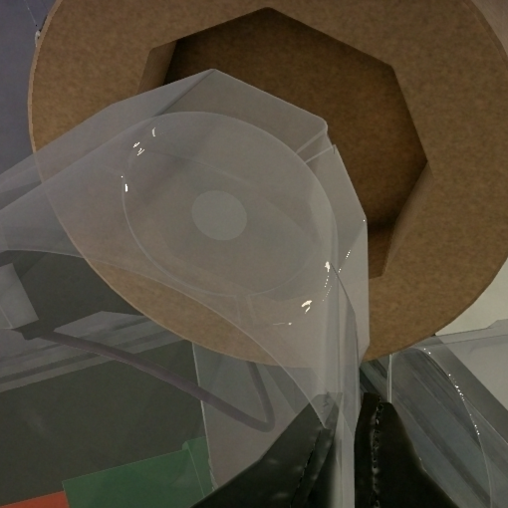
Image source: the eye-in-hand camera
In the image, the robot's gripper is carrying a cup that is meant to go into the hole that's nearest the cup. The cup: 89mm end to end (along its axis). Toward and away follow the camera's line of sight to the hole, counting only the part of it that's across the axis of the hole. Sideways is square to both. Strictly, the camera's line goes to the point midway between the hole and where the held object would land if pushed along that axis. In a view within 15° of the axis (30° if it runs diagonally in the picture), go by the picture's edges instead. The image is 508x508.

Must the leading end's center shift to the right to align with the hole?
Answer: Yes
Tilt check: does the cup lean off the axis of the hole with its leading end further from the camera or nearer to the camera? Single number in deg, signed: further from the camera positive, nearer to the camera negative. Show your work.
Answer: Leading end at [223, 208]
50 mm back along its center line: [157, 333]
If it were straight, that would be at [153, 336]
The difference has a component of 5.3 px nearer to the camera
At about 4.08 px/mm, that's 5.3 / 4.08 = 1.3 mm
Its back end leans asin(1.3 / 50) = 1° that way, so its leading end points further from the camera
Answer: 1
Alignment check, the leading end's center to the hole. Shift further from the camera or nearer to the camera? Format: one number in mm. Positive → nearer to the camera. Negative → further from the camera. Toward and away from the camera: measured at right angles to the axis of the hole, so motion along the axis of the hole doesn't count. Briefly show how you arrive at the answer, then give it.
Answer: Leading end at [223, 208], hole at [273, 168]
Gap along the axis ≈ 9.3 mm
Pushed straight in, it lands at [233, 189]
Its miss has a component of 37.1 px further from the camera
Scale that way ≈ 3.65 px/mm
Offset = 37.1 / 3.65 = 10.2 mm
Answer: 10.2
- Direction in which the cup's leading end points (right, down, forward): [0.11, -0.53, 0.84]
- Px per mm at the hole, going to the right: 4.3
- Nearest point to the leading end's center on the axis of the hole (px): [264, 187]
